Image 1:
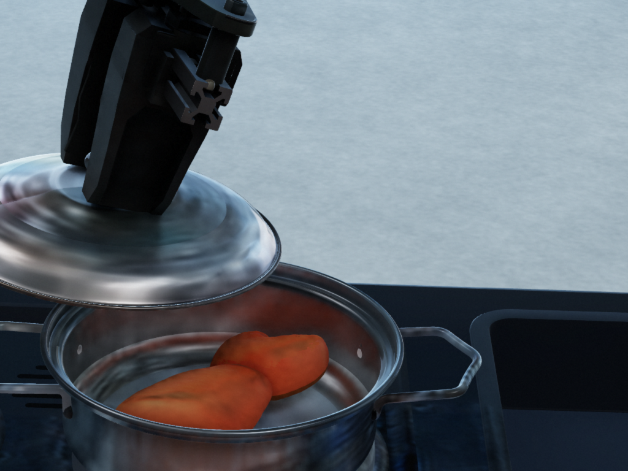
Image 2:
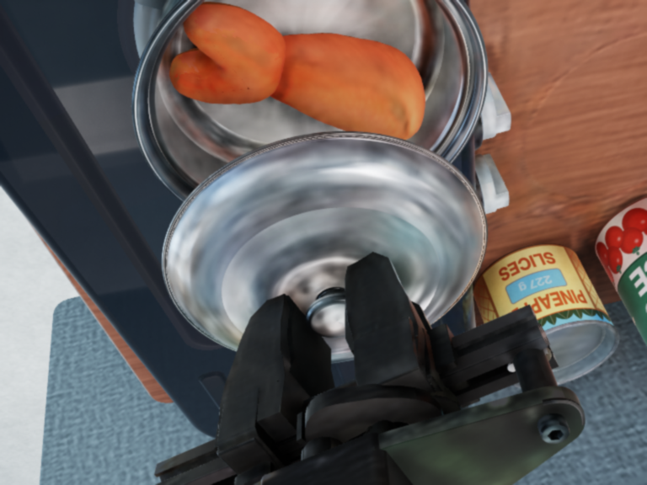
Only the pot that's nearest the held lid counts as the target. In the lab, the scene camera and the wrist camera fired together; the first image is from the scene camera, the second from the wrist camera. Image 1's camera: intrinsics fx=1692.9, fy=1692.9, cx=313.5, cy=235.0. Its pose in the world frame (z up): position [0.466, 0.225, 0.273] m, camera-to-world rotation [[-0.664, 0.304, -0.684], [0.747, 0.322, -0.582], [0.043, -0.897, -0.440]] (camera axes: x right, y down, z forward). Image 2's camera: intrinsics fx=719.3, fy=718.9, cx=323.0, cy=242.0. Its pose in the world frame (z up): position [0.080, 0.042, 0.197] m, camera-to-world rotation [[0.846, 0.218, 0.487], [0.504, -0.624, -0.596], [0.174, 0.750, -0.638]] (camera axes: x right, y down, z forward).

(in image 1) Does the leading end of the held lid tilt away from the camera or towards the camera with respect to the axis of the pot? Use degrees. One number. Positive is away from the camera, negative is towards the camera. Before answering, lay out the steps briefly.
If it were straight, the held lid would be seen about 64° from end-on
It's seen about 65° from end-on
Its tail end leans 65 - 64 = 1° away from the camera, so its leading end points towards the camera
=> -1
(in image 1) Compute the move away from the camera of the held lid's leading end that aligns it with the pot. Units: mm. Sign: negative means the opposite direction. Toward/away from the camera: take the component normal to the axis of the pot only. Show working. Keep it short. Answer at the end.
Image 1: leading end at (109, 236), pot at (223, 337)
Image 2: leading end at (327, 259), pot at (314, 115)
Let g be the gap along the axis, d the offset away from image 1's camera, and s the offset to the right in image 1
s ≈ -31.4 mm
In image 1 it looks 27.2 mm out along the axis: 0.87 g + 0.49 d + 0.02 s = 27.2
In image 2 it looks -7.3 mm across the axis (right is positive): -1.0 d - 0.07 s = -7.3
Solving: g = 26.6 mm, d = 9.5 mm
=> -9.5
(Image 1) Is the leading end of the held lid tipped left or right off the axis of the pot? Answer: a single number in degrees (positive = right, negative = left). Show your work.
Leading end at (109, 236)
10 mm back along its center line: (113, 202)
If it were straight, that would be at (109, 203)
The difference has a component of 3.5 px right
At about 3.7 px/mm, that's 3.5 / 3.7 = 0.9 mm
Its tail end leans asin(0.9 / 10) = 5° that way, so its leading end points left
=> -5
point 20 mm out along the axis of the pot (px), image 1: (224, 273)
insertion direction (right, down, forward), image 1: [-0.04, 0.90, 0.44]
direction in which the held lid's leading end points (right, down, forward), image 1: [-0.13, 0.91, 0.40]
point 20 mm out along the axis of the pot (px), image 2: (327, 162)
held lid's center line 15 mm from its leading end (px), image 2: (333, 298)
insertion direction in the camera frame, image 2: [-0.17, -0.75, 0.64]
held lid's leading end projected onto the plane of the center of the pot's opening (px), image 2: (312, 196)
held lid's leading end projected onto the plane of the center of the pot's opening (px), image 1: (110, 320)
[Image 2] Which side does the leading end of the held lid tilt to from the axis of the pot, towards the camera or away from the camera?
away
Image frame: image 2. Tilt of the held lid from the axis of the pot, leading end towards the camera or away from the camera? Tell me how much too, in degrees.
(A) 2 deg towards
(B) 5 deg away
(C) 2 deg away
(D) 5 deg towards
B
